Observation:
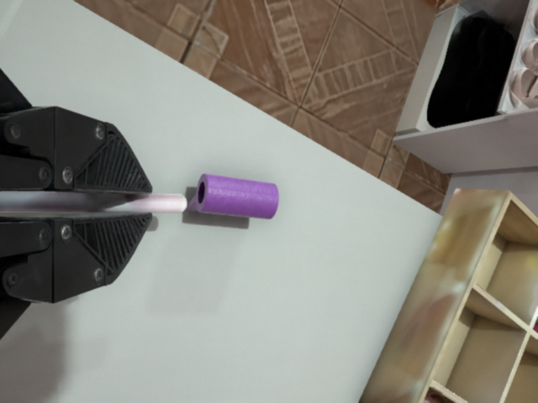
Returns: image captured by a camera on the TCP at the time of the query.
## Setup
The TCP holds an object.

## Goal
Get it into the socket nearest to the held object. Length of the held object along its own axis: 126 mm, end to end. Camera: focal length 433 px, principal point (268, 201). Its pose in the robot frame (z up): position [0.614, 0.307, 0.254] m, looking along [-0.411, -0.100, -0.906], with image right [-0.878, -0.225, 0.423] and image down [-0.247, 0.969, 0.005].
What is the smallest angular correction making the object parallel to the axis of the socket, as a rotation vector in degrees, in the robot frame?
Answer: [0, 0, -6]

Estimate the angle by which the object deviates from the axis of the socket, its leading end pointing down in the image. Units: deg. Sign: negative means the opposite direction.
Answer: -6

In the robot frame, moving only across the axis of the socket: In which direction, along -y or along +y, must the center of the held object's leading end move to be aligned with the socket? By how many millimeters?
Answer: -y, 7.1 mm

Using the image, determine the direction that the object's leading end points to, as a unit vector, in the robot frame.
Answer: [-0.97, -0.23, -0.01]

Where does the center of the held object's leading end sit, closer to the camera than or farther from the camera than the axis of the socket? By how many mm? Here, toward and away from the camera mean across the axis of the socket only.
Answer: Closer, 20.3 mm

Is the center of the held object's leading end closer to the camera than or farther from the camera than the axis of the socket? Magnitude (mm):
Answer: Closer, 20.3 mm

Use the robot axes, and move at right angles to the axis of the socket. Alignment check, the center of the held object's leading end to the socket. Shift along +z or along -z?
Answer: -z
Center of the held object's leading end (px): (185, 203)
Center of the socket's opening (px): (201, 192)
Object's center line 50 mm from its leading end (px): (72, 202)
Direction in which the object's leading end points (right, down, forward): [0.90, 0.01, 0.43]
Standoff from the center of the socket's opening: 12.9 mm
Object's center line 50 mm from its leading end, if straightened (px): (73, 191)
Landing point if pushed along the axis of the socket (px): (211, 206)
